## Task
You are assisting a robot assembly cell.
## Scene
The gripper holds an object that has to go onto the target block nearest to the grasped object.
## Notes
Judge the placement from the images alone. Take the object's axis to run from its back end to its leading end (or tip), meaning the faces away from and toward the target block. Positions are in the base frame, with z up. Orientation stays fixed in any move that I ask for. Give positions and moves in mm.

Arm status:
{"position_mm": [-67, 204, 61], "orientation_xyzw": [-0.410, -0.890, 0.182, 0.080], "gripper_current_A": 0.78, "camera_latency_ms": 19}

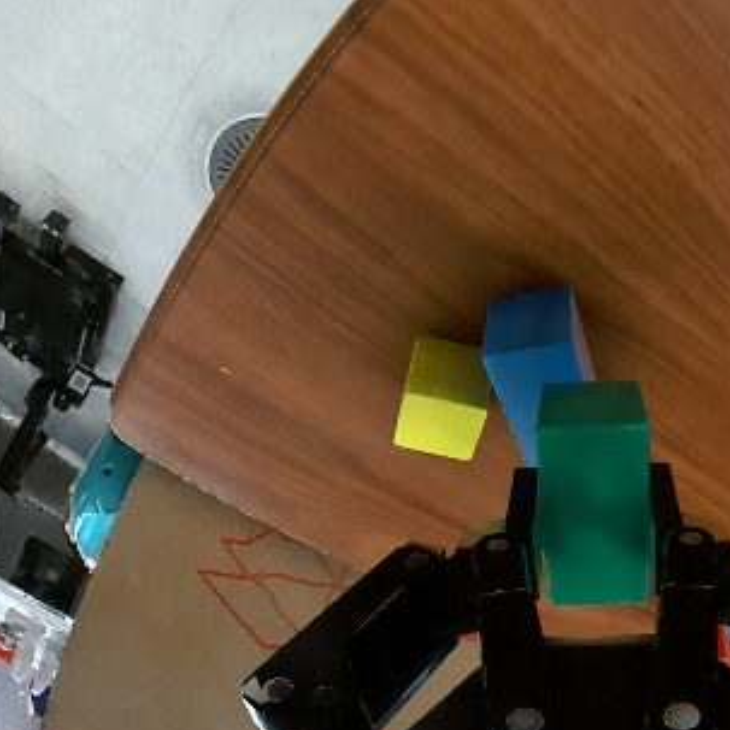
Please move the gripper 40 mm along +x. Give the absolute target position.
[-27, 204, 61]
